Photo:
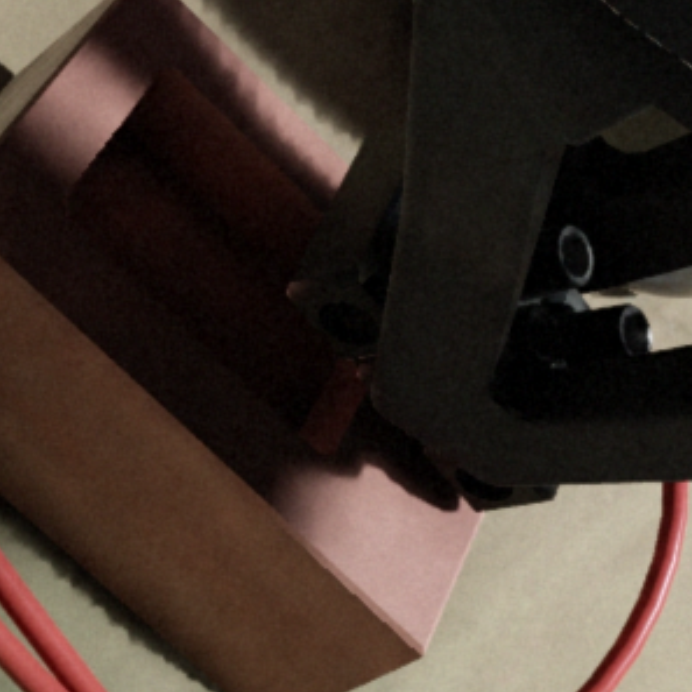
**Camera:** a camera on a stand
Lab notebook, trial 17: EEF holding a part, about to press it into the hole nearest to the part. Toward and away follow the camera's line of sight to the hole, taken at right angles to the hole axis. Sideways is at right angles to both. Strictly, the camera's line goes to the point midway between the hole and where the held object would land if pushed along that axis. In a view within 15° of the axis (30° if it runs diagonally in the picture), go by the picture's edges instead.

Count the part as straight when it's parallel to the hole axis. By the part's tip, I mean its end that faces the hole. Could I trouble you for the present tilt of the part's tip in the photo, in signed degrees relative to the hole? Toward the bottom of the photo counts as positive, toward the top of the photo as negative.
-14°
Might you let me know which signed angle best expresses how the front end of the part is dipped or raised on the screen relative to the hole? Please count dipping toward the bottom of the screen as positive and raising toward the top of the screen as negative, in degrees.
-14°
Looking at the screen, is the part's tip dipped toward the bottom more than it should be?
No
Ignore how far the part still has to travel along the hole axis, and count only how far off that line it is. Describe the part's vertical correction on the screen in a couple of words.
Move it up
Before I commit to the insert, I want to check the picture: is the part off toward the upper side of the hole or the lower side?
It's off toward the lower side in the picture.
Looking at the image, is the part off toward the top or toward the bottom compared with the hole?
It's off toward the bottom of the image.
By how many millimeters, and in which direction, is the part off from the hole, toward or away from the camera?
8 mm away from the camera
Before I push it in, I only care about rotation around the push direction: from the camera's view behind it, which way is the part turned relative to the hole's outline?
Counterclockwise
